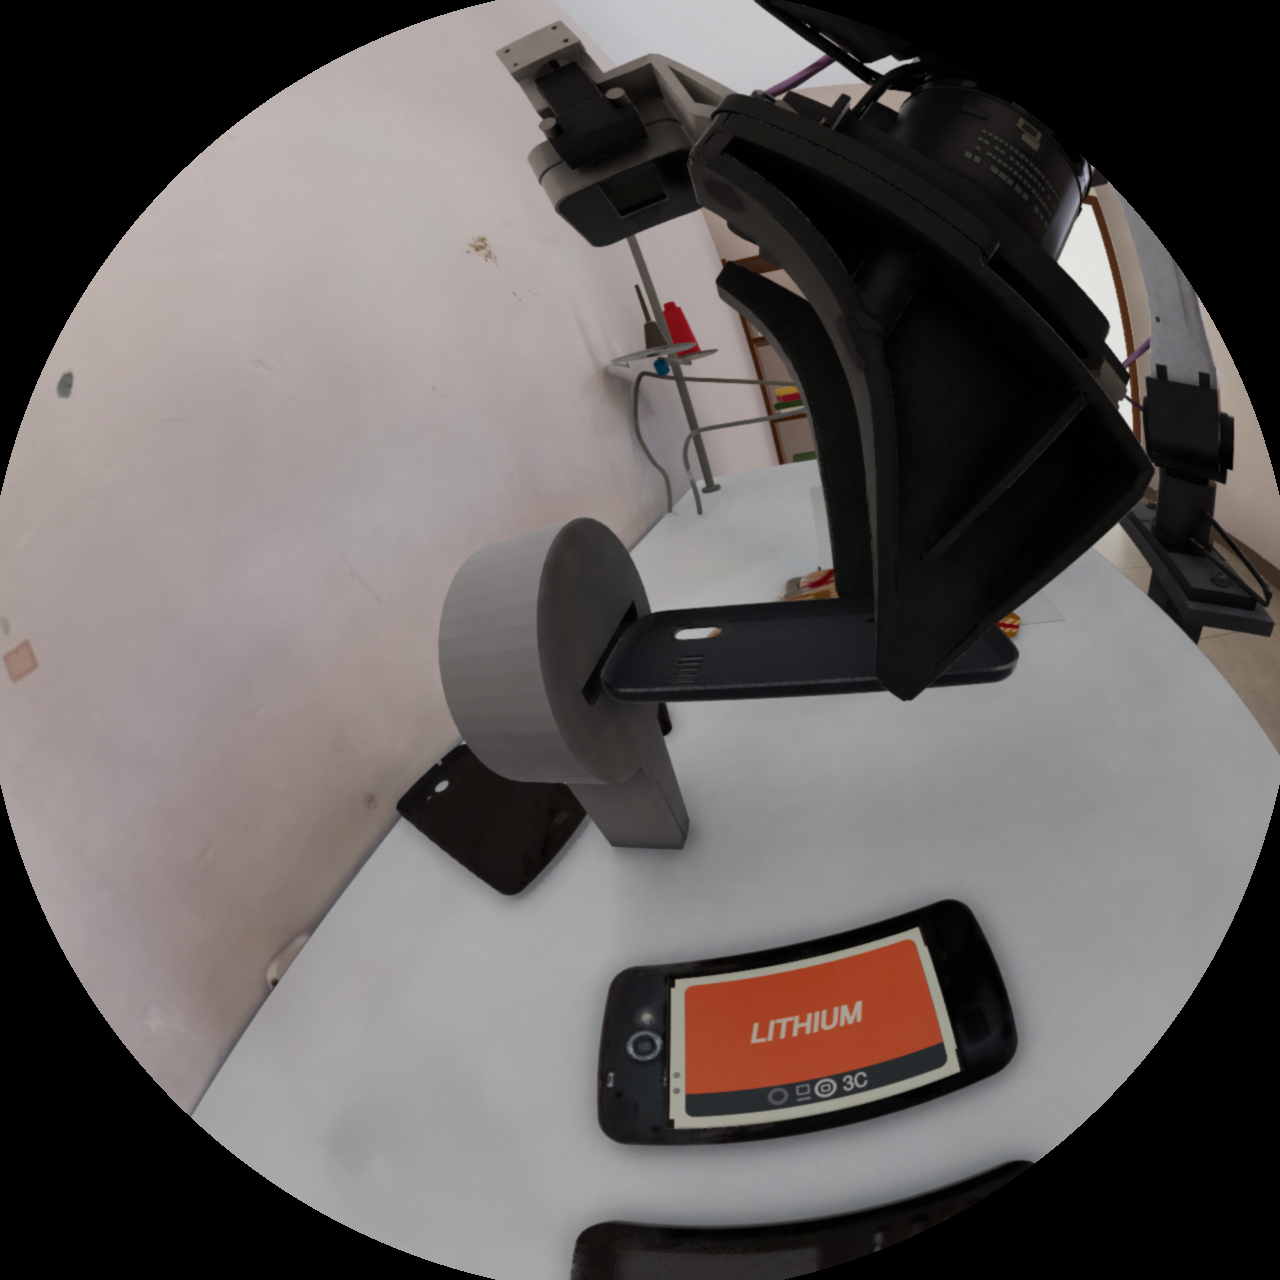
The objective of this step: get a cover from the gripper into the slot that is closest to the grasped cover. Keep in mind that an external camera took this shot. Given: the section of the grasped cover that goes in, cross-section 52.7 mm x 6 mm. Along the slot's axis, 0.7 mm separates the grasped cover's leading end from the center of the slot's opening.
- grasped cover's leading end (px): (616, 652)
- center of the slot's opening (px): (614, 648)
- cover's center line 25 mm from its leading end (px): (694, 648)
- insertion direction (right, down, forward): [-0.92, 0.13, 0.36]
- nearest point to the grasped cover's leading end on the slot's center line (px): (616, 648)
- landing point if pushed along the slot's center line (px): (614, 653)
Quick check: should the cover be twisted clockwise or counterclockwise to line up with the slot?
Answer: counterclockwise
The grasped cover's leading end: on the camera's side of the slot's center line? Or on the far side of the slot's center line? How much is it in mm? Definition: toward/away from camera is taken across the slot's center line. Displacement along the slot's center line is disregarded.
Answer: 0.6 mm to the camera's side
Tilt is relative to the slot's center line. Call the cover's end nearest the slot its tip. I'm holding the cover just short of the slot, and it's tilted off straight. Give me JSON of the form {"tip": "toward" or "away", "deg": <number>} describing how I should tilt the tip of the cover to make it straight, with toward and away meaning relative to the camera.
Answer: {"tip": "away", "deg": 4}
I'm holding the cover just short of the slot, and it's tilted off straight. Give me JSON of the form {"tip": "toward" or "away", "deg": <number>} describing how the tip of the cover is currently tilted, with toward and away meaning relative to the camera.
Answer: {"tip": "toward", "deg": 4}
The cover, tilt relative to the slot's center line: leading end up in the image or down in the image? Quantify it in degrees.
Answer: 4 deg up
